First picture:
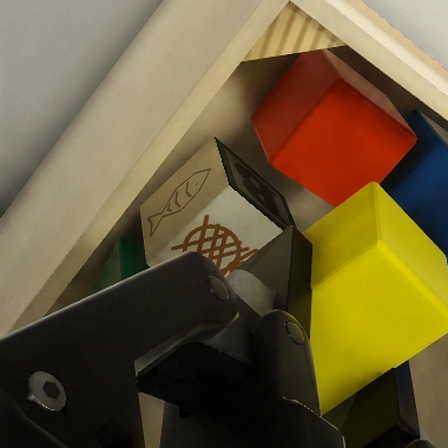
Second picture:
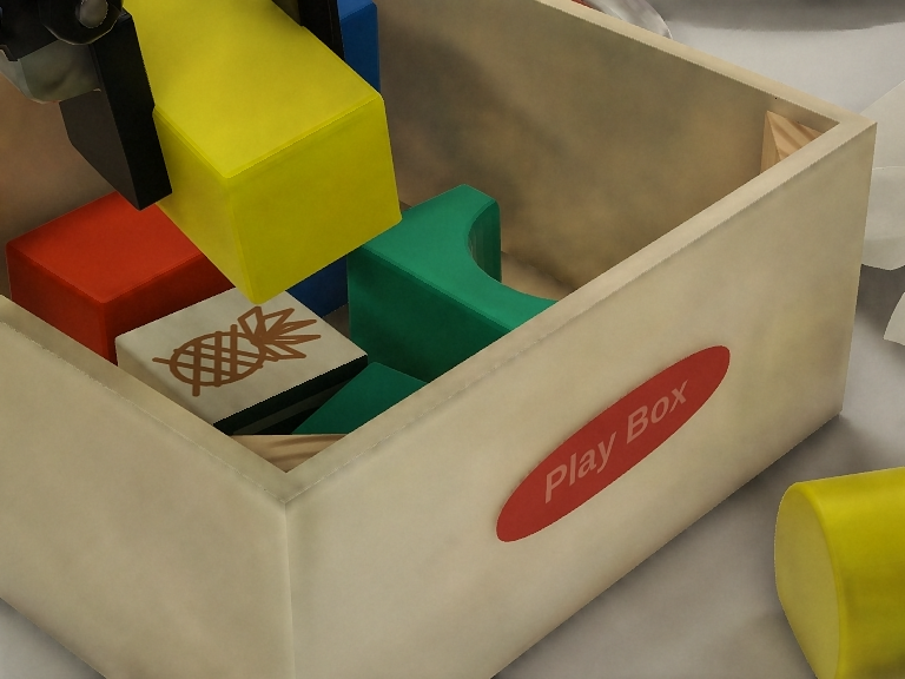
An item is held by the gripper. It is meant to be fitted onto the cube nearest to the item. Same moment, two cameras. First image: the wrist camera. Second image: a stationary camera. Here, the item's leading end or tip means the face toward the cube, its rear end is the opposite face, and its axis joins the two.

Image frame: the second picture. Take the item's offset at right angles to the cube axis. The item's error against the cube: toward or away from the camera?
Away
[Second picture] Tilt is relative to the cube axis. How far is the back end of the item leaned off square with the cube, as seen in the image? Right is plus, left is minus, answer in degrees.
-4°
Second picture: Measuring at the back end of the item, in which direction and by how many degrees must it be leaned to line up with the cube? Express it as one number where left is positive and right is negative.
-4°
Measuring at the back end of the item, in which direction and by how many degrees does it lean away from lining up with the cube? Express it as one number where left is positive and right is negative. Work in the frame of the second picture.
+4°
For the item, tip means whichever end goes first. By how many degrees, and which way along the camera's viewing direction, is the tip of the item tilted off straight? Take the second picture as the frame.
14° away from the camera
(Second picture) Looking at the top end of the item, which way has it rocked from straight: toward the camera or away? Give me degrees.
Toward the camera, 14°
